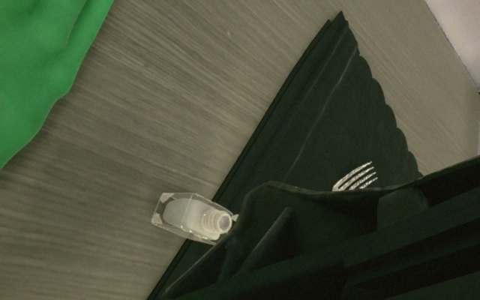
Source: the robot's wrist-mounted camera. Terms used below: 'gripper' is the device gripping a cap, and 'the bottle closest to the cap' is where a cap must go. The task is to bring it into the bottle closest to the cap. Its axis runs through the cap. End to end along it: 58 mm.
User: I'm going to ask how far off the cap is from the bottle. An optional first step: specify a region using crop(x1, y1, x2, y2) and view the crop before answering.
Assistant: crop(200, 160, 300, 260)
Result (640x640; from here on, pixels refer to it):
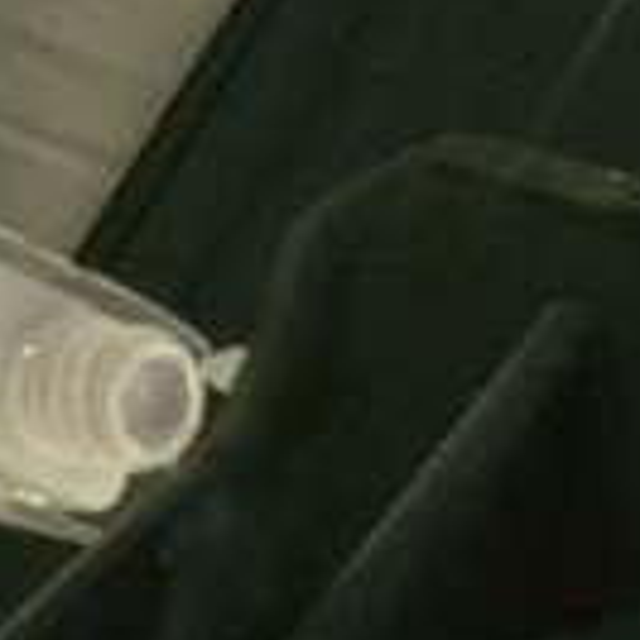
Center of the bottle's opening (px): (158, 401)
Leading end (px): (213, 368)
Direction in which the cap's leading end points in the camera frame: [-0.55, 0.09, 0.83]
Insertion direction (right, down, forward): [-0.69, 0.06, 0.73]
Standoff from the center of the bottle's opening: 1.5 mm
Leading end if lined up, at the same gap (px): (171, 403)
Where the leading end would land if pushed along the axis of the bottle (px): (200, 366)
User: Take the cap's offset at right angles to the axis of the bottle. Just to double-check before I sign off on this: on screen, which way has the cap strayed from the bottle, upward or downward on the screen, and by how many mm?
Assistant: Upward, 3.1 mm
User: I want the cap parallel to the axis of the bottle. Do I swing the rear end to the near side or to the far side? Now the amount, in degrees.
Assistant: Hard to tell from this view: somewhere between 10° to the near side and 23° to the far side. I'd look again from closer, or from another side.
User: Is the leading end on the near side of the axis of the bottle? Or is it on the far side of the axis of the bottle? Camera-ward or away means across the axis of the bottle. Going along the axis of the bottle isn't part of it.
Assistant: Far side
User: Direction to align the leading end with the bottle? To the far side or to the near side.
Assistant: Near side
